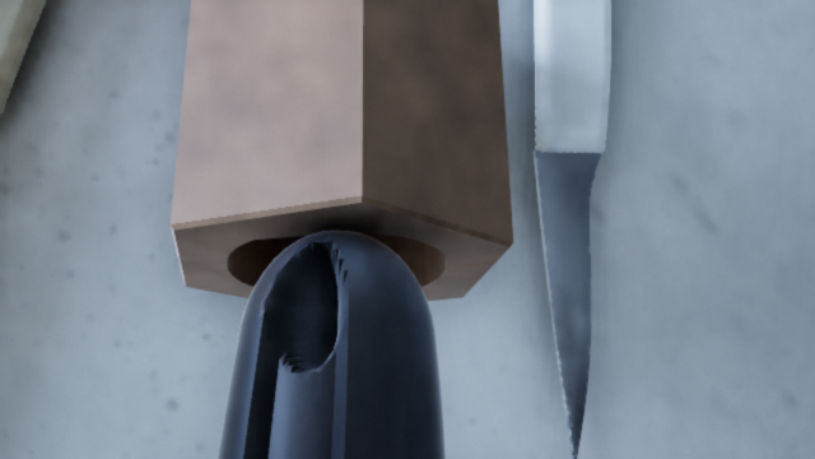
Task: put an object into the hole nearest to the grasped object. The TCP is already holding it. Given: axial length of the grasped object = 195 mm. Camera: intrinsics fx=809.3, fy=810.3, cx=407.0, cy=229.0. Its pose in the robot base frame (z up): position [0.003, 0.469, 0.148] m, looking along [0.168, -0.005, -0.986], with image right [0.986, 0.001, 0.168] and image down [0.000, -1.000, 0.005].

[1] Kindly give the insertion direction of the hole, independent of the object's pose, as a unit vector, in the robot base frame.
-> [0.04, 0.94, -0.35]

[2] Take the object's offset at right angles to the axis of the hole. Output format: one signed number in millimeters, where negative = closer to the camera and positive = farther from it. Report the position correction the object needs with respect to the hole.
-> 13.3

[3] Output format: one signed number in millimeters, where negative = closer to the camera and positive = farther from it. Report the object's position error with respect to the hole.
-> -13.3
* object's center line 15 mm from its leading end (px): [336, 360]
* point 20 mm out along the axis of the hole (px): [335, 419]

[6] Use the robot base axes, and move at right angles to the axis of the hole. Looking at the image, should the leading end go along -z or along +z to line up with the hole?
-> -z
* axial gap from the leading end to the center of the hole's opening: 0.0 mm

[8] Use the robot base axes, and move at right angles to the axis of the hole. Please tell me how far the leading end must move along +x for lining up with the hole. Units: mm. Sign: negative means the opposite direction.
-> 0.6
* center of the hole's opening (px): [337, 268]

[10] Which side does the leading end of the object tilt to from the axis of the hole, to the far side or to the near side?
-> near side

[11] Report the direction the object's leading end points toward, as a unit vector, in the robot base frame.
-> [0.07, 0.94, -0.32]
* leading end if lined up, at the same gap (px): [337, 268]
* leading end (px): [340, 234]

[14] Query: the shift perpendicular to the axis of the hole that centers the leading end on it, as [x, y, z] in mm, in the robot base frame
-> [0.6, -4.7, -12.5]
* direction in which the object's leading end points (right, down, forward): [0.01, -0.95, 0.32]
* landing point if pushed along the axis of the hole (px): [340, 234]

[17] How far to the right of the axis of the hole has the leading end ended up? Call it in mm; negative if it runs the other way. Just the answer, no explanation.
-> 0.3

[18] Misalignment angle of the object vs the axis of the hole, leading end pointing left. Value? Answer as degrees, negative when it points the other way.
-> -1
